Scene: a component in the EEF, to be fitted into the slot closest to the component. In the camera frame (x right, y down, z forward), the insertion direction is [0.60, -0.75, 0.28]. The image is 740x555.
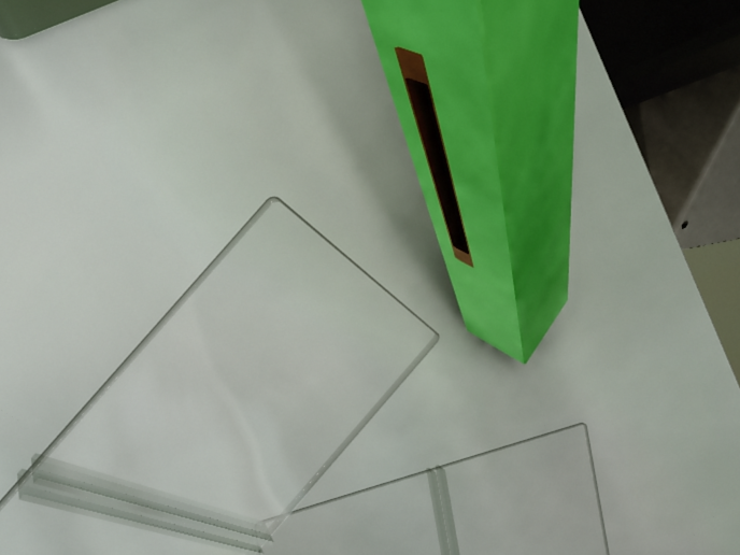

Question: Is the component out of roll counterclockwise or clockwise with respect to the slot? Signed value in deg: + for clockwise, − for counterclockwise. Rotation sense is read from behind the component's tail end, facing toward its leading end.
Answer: -18
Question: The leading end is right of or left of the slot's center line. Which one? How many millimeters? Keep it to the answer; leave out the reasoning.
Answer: 0.3 mm right
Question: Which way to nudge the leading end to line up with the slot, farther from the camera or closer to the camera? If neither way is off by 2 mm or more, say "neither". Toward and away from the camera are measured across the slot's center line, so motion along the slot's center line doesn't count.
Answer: Farther
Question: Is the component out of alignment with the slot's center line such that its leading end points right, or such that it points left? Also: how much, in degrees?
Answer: 3 degrees right
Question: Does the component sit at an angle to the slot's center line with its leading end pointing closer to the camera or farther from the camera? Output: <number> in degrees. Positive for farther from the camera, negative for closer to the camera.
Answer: -14
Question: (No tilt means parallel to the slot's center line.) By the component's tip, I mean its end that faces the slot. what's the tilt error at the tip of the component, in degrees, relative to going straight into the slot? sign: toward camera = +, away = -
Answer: +14°
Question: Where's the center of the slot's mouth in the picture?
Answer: (442, 181)
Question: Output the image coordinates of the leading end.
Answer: (370, 275)
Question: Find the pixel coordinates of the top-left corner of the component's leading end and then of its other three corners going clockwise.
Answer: (272, 191), (438, 333), (443, 337), (276, 195)
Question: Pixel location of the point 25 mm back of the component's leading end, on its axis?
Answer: (275, 384)
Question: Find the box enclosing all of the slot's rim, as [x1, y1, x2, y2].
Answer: [405, 77, 469, 254]
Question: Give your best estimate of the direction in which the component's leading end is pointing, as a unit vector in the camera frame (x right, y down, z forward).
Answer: [0.66, -0.75, 0.03]
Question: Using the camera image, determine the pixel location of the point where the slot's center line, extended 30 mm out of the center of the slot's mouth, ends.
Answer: (348, 301)
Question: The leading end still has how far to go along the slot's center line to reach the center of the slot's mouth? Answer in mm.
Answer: 24.8 mm
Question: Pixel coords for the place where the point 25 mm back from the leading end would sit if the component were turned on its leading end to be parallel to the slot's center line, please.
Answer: (278, 393)
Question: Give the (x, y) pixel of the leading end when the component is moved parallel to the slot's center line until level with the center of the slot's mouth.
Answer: (450, 174)
